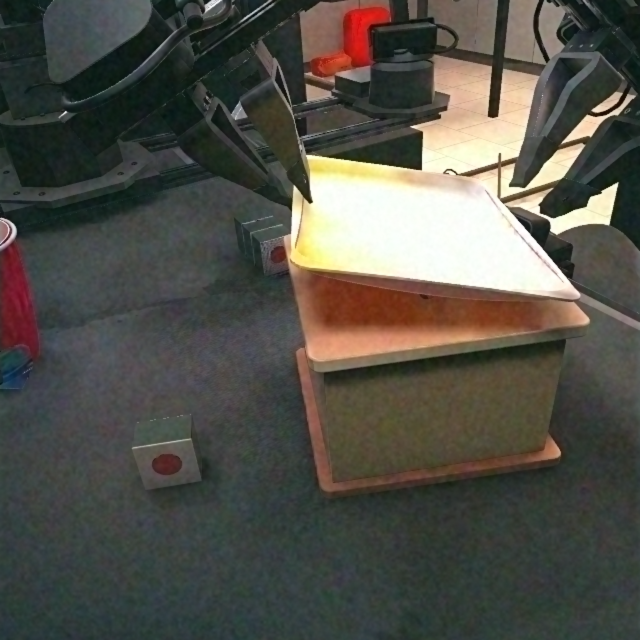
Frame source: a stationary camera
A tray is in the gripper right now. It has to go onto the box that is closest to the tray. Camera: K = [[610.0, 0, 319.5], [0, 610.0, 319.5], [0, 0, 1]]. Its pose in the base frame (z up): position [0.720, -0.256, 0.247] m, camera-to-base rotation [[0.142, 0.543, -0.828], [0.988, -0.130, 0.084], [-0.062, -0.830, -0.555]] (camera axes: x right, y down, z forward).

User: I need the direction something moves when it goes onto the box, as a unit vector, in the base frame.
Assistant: [0.00, 0.00, -1.00]
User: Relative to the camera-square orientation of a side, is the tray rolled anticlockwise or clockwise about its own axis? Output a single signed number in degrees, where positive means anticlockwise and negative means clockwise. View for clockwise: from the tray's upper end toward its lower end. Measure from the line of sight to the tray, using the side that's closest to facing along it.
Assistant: 12
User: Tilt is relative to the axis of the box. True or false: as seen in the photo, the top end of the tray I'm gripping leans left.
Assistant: False
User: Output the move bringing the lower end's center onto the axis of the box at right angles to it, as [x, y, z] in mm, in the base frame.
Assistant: [20.5, 1.7, 0.0]
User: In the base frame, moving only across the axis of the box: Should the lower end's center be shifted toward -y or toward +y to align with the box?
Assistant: +y
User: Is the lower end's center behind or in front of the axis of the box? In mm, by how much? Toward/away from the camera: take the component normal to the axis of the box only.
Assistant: 19 mm behind
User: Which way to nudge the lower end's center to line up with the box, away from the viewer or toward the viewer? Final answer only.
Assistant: Toward
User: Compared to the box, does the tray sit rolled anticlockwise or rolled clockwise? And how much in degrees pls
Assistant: 7 degrees clockwise
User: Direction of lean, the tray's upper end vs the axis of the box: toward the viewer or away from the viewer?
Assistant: Away
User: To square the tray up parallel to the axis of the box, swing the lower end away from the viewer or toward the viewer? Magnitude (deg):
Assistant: 7 degrees away
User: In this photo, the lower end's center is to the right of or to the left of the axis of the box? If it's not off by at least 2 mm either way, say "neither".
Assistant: Left
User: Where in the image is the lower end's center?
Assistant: (404, 228)
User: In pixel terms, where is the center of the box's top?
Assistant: (415, 272)
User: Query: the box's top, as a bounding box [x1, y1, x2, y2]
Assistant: [281, 209, 595, 362]
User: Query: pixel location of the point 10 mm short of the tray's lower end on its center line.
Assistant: (408, 212)
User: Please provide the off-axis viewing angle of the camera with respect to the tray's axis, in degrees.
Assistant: 71
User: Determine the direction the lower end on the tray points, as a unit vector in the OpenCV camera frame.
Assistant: [-0.14, 0.87, 0.48]
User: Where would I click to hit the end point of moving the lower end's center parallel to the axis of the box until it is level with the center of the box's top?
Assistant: (404, 256)
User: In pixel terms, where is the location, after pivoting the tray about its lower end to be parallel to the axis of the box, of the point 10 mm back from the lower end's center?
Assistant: (404, 213)
